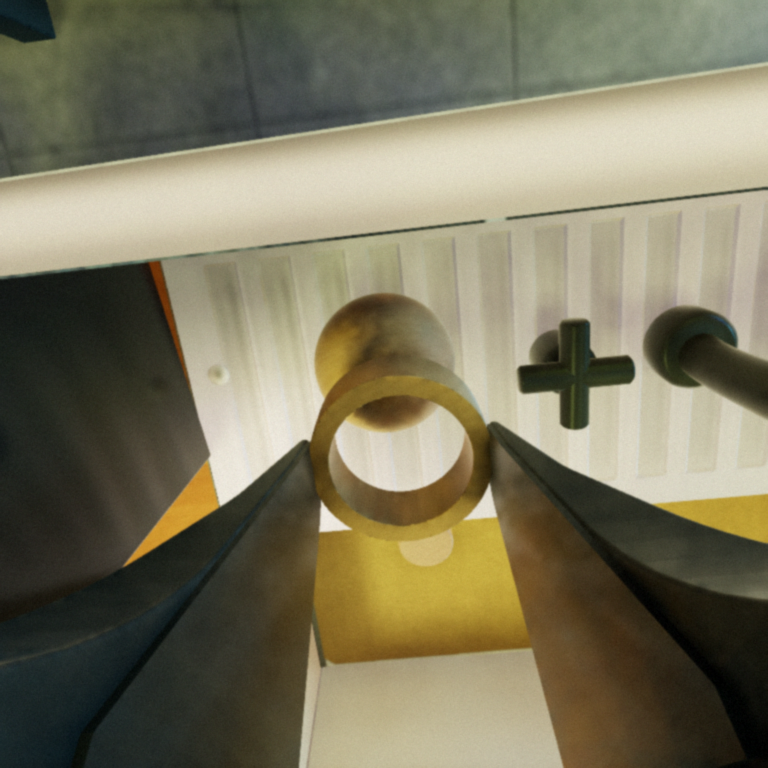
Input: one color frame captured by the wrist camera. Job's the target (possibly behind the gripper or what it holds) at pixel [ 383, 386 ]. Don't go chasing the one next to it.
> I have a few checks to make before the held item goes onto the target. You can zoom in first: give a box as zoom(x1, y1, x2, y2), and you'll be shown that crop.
zoom(280, 300, 520, 540)
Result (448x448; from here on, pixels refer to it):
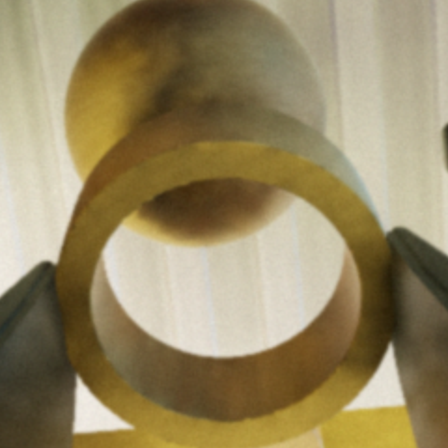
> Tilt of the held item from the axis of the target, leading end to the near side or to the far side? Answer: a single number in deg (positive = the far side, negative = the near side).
0
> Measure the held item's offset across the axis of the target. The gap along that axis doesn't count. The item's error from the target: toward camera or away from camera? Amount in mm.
Away from camera, 9.2 mm.
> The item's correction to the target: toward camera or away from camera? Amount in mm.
Toward camera, 9.2 mm.
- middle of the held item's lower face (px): (223, 250)
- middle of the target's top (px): (193, 160)
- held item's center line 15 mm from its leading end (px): (225, 303)
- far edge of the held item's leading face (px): (222, 385)
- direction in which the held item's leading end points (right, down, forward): [0.01, -0.33, 0.94]
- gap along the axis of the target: 9.8 mm
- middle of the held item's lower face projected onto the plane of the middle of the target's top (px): (222, 221)
